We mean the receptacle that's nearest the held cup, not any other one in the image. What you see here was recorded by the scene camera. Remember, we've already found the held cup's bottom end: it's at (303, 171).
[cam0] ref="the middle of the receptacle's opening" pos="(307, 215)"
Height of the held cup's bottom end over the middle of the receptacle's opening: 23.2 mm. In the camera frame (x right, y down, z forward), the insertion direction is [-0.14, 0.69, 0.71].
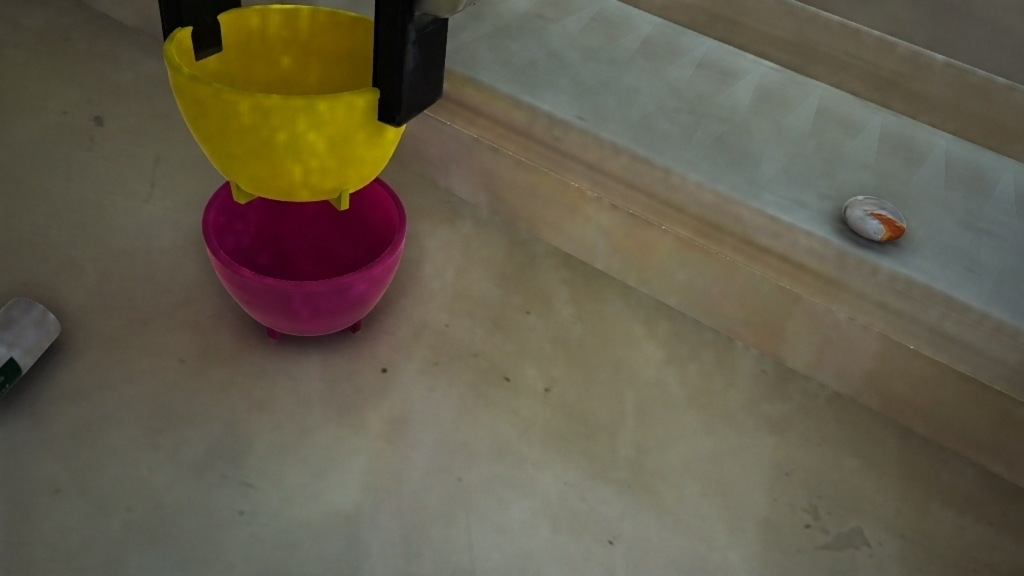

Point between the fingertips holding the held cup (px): (303, 93)
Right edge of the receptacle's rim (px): (398, 212)
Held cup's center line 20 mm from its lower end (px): (299, 101)
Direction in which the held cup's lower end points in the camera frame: [-0.12, 0.78, 0.61]
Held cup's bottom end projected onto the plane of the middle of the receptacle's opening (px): (307, 235)

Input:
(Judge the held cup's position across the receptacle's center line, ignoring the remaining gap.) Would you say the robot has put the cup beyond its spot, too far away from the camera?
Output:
No

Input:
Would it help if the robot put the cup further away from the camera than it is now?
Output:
Yes

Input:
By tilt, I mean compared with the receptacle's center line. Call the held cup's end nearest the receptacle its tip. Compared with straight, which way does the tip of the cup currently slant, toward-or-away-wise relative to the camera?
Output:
Toward the camera
